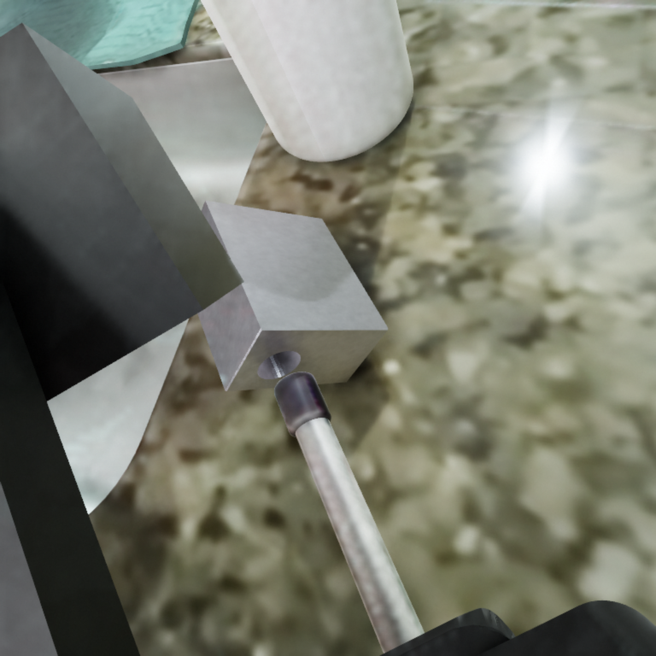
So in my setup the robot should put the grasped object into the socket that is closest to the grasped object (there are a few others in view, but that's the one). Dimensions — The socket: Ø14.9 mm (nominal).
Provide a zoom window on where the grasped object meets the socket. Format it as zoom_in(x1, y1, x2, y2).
zoom_in(190, 350, 400, 560)
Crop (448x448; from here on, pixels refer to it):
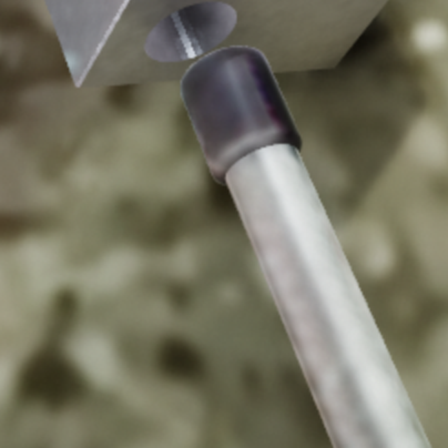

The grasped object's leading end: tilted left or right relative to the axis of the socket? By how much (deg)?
right, 1°

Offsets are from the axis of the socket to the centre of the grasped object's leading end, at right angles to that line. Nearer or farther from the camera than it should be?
farther

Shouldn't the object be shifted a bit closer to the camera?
Yes

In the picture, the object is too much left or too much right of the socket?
Too much right

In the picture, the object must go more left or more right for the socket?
More left

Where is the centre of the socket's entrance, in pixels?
(191, 32)

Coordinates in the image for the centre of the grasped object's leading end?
(220, 69)

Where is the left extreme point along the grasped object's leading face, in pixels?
(178, 88)

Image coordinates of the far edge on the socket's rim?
(201, 54)

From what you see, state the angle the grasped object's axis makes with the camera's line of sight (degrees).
61°

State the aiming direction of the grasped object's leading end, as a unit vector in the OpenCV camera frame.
[-0.37, -0.75, 0.55]

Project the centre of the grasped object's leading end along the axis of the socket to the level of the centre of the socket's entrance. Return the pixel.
(207, 39)

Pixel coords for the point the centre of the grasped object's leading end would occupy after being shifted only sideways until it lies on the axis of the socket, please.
(204, 63)

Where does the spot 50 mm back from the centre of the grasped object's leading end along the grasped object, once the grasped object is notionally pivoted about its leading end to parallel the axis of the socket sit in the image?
(360, 382)
